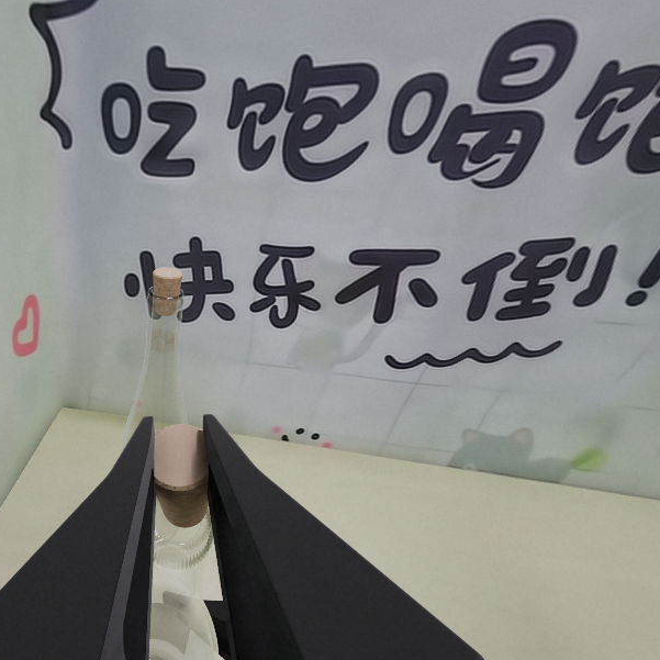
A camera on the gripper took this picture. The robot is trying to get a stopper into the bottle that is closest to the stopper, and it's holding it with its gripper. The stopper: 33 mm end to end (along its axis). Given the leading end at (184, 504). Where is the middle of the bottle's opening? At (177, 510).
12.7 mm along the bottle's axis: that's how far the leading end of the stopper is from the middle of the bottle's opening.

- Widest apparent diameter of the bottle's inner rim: 56 px
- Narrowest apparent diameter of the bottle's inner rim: 52 px
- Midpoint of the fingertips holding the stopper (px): (178, 429)
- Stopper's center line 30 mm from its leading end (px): (180, 459)
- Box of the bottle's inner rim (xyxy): [150, 486, 205, 539]
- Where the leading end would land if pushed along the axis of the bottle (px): (181, 524)
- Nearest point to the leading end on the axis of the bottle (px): (180, 491)
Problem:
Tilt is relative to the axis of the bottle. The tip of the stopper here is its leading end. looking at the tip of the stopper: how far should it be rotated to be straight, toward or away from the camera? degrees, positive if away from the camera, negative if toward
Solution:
-8°
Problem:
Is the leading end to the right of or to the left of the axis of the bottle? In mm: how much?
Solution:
Right, 2 mm
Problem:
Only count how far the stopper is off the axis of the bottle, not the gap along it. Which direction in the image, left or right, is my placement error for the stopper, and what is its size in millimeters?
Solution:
Right, 2 mm
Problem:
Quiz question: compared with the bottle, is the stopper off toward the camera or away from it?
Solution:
Toward it
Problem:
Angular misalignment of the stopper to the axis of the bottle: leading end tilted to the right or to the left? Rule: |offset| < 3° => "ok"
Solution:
Right
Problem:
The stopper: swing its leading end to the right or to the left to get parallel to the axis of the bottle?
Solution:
Left
